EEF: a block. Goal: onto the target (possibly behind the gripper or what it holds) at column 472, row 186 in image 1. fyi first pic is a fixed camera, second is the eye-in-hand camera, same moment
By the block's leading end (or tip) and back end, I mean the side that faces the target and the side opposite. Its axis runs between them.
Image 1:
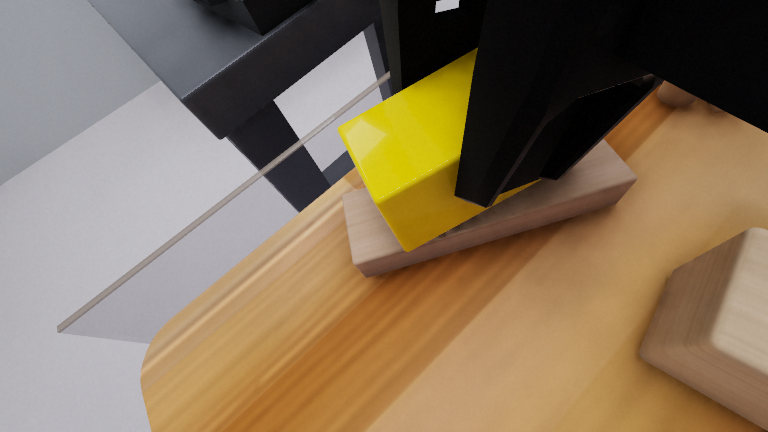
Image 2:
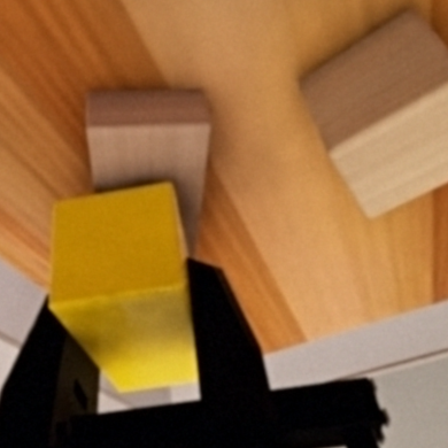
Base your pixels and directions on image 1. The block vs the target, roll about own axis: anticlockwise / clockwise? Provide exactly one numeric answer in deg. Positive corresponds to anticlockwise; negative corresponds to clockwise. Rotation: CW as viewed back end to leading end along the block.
+11

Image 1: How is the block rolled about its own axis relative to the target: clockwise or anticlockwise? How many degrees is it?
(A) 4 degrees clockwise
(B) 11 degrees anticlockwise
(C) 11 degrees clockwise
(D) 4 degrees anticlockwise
B

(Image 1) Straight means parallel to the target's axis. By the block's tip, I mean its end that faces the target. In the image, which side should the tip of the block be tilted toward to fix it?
Left

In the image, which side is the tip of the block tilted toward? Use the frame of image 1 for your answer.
Right

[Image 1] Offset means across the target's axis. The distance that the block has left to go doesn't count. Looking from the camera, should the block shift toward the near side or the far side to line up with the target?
Near side

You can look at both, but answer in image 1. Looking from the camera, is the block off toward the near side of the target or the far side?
Far side
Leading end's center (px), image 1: (469, 172)
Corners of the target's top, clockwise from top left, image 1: (339, 193), (584, 113), (642, 178), (351, 266)
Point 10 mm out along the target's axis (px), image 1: (474, 167)
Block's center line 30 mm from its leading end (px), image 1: (463, 98)
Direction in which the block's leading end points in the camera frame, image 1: [0.30, 0.47, 0.83]
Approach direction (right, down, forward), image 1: [0.23, 0.48, 0.85]
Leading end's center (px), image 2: (138, 258)
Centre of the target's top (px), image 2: (150, 250)
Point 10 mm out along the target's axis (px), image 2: (153, 277)
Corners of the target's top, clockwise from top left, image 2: (84, 128), (213, 123), (188, 321), (111, 327)
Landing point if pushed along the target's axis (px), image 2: (137, 250)
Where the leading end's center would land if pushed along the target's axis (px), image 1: (469, 177)

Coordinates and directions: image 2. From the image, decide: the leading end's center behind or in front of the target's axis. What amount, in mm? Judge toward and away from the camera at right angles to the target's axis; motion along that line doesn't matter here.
In front, 0.5 mm

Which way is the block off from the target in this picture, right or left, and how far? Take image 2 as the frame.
Left, 3.8 mm

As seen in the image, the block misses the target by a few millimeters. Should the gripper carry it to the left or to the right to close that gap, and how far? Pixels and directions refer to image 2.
To the right, 3.8 mm
